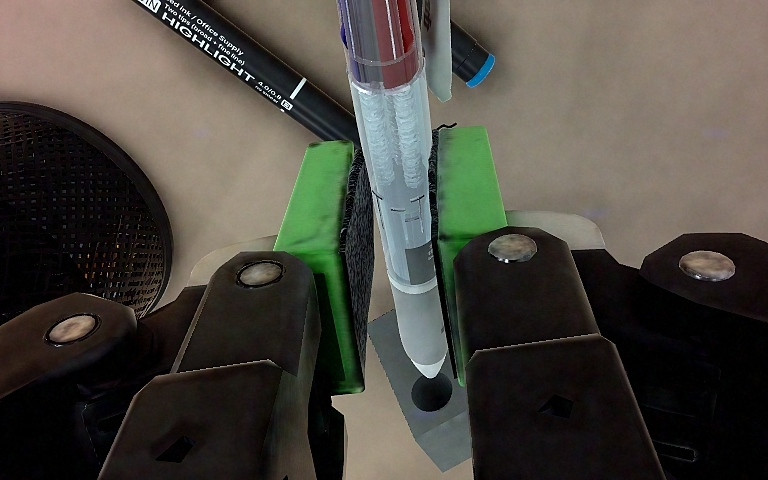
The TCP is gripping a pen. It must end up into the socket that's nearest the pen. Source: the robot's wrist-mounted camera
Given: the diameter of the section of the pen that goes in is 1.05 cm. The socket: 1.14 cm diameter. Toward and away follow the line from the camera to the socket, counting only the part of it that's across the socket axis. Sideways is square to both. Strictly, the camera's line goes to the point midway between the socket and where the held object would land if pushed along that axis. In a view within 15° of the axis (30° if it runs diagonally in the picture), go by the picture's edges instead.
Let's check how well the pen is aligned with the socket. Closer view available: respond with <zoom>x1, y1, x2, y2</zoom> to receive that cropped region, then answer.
<zoom>340, 270, 540, 470</zoom>
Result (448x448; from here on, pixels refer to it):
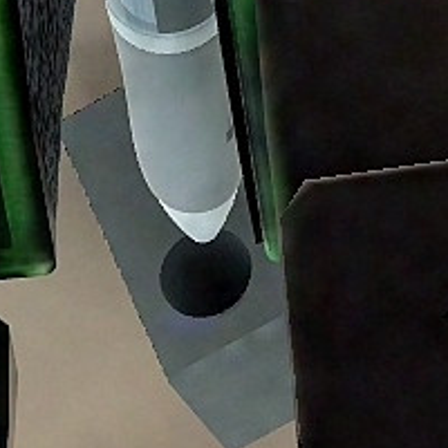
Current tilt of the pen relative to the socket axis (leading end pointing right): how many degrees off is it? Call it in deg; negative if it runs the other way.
-10
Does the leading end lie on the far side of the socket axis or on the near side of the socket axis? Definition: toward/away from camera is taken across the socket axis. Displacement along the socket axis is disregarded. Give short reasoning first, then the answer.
Leading end at [203, 229], socket at [205, 272]
Gap along the axis ≈ 13.6 mm
Pushed straight in, it lands at [239, 280]
Its miss has a component of 26.9 px to the near side
Scale that way ≈ 7.57 px/mm
Offset = 26.9 / 7.57 = 3.6 mm
Answer: near side
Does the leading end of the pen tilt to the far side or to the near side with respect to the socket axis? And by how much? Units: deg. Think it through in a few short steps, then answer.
Leading end at [203, 229]
30 mm back along its center line: [184, 106]
If it were straight, that would be at [108, 92]
The difference has a component of 49.1 px to the near side
At about 8.42 px/mm, that's 49.1 / 8.42 = 5.8 mm
Its back end leans asin(5.8 / 30) = 11° that way, so its leading end points to the far side
Answer: 11 degrees to the far side
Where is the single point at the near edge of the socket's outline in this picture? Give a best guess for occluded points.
[230, 307]
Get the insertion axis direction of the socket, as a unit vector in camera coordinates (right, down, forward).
[0.35, 0.57, 0.74]
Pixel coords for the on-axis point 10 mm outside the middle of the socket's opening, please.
[178, 234]
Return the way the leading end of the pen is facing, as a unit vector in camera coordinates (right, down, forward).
[0.11, 0.54, 0.84]
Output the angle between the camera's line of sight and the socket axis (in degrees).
31
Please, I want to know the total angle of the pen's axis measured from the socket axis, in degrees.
15
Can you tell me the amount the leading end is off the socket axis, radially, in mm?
4.4
